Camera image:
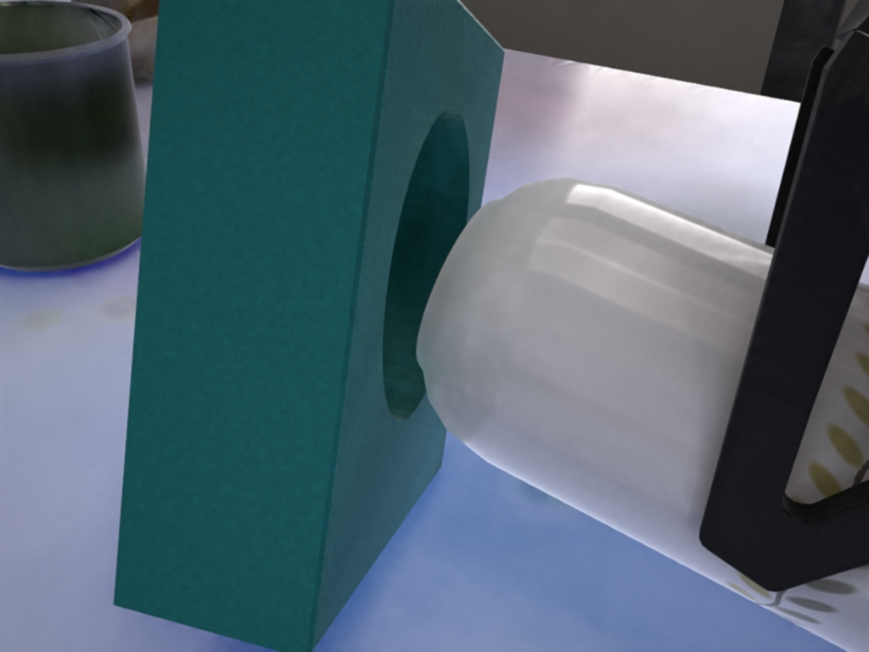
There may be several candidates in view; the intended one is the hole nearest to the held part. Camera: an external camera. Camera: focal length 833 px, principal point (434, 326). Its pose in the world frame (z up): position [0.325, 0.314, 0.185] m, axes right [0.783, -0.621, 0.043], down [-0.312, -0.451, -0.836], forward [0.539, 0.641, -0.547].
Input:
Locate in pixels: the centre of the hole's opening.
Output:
(431, 267)
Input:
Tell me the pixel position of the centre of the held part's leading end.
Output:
(460, 284)
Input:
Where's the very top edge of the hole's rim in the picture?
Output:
(458, 111)
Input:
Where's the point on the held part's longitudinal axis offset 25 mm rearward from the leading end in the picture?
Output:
(569, 334)
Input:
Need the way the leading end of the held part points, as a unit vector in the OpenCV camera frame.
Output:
[-0.88, -0.42, 0.25]
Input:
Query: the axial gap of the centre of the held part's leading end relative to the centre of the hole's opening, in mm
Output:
5
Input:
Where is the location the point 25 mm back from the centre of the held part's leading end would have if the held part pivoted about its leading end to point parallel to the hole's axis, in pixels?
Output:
(578, 305)
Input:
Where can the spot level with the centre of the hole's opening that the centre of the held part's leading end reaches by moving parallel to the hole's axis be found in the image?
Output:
(436, 280)
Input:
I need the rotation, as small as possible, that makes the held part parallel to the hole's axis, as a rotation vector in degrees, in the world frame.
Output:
[-8, -6, 11]
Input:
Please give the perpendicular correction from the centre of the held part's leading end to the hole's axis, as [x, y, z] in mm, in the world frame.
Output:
[-3.3, -2.4, 5.3]
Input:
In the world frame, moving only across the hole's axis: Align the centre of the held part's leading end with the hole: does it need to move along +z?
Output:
yes
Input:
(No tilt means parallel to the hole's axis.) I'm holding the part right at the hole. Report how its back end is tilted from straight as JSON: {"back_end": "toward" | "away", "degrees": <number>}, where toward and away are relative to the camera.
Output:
{"back_end": "toward", "degrees": 4}
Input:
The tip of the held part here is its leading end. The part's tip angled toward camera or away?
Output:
away
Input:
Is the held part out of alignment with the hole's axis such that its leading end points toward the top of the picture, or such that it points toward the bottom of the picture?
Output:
up
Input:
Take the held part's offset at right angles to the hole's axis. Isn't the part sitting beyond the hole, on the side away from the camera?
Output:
Yes
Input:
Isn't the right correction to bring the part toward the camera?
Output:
Yes
